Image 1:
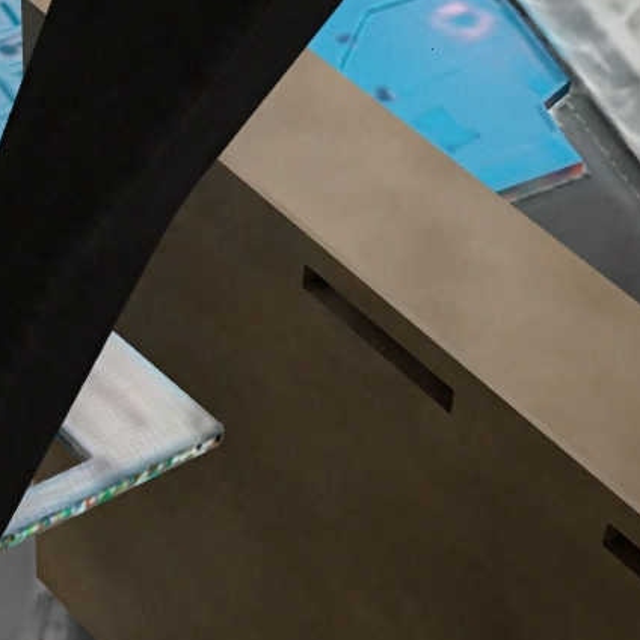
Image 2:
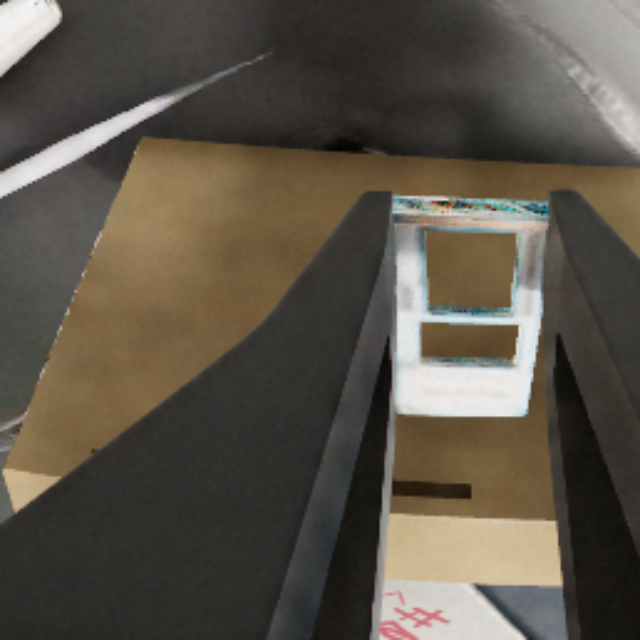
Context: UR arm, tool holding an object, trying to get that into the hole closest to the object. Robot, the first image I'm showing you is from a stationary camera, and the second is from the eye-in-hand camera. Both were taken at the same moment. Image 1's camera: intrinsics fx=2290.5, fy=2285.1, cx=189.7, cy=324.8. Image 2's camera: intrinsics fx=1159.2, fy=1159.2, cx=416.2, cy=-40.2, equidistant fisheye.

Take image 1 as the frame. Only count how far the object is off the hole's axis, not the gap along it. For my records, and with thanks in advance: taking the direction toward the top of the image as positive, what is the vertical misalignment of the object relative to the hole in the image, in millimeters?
+5.5 mm

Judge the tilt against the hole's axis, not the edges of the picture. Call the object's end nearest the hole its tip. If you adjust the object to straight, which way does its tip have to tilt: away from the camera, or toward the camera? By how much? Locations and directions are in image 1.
Toward the camera, 8 degrees

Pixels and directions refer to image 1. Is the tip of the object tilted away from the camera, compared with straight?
Yes

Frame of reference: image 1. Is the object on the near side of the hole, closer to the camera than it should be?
No

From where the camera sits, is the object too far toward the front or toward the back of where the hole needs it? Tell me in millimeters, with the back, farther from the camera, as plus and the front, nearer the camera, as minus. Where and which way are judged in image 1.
+3.1 mm

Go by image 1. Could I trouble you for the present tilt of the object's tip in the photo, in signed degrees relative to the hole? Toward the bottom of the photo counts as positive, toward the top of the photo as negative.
+5°
